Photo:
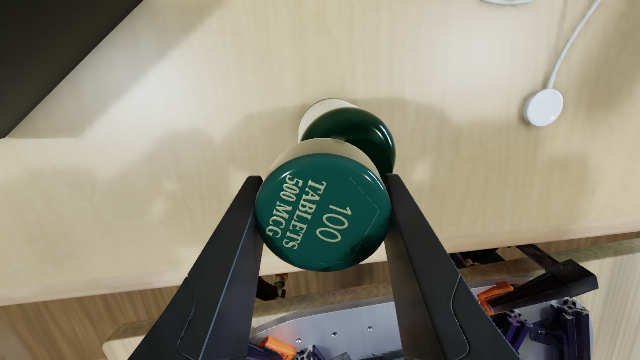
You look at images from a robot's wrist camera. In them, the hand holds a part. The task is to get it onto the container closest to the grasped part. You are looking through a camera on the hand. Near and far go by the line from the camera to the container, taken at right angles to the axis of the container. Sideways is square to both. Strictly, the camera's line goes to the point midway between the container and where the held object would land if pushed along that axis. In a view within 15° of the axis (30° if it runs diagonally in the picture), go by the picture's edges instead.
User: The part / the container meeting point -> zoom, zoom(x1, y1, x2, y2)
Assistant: zoom(190, 0, 450, 260)
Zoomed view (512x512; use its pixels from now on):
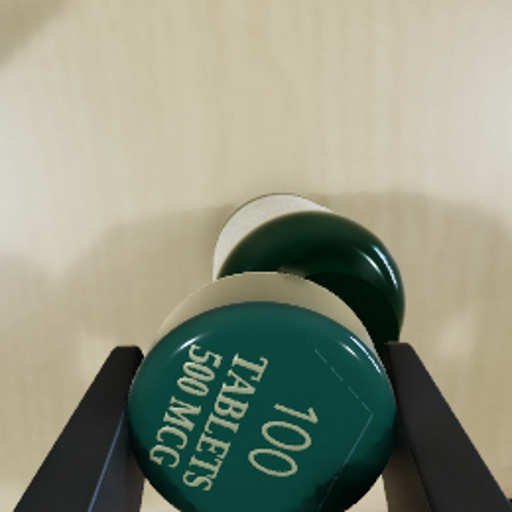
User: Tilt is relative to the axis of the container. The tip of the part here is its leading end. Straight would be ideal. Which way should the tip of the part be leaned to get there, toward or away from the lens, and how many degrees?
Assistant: Away from the lens, 2.9°
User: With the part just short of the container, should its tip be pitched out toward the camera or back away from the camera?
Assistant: Back away from the camera
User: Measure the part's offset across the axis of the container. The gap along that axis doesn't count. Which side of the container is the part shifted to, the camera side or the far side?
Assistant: The camera side, 6.5 mm.
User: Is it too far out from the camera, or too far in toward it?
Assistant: Too far in toward the camera, 6.5 mm.
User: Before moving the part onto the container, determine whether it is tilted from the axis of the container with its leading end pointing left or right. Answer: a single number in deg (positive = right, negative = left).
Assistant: 6.6
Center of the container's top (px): (327, 343)
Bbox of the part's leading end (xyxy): [149, 270, 376, 473]
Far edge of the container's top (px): (350, 405)
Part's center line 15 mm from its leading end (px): (260, 426)
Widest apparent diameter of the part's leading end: 227 px
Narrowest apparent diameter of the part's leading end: 202 px
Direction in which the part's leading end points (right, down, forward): [0.03, -0.41, 0.91]
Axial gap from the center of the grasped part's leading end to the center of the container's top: 22.1 mm
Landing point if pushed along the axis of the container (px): (254, 341)
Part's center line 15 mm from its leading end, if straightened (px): (269, 418)
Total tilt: 7.2°
